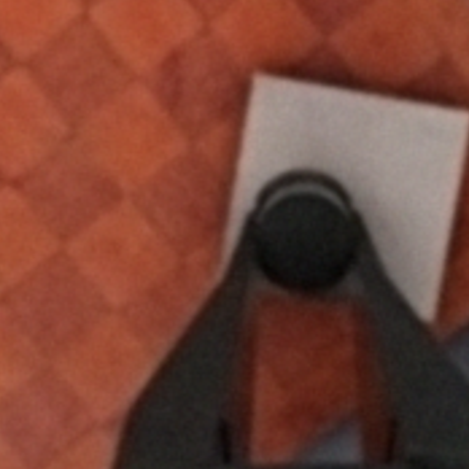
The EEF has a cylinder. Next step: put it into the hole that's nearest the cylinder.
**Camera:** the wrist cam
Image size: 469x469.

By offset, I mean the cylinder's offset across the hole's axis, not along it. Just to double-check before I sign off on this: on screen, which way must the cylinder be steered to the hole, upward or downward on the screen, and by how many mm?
Upward, 1.9 mm
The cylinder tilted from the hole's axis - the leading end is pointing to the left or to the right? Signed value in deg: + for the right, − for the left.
0
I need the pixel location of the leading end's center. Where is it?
[304, 228]
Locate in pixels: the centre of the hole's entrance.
[303, 220]
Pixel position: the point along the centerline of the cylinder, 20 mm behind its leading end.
[304, 242]
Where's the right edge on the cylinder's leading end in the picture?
[349, 228]
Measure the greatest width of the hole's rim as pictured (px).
104 px
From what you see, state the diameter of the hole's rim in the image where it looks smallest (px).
103 px
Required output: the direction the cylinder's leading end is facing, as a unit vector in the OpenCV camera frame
[0.00, -0.04, 1.00]
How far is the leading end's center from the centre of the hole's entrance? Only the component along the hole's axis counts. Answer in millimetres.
Unclear from nearly end-on: about 0 to 20 mm. A side view would help.
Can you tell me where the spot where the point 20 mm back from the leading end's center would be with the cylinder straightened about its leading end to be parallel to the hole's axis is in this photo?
[304, 242]
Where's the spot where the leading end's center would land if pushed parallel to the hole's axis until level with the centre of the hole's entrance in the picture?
[304, 226]
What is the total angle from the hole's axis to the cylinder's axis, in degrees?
0 deg
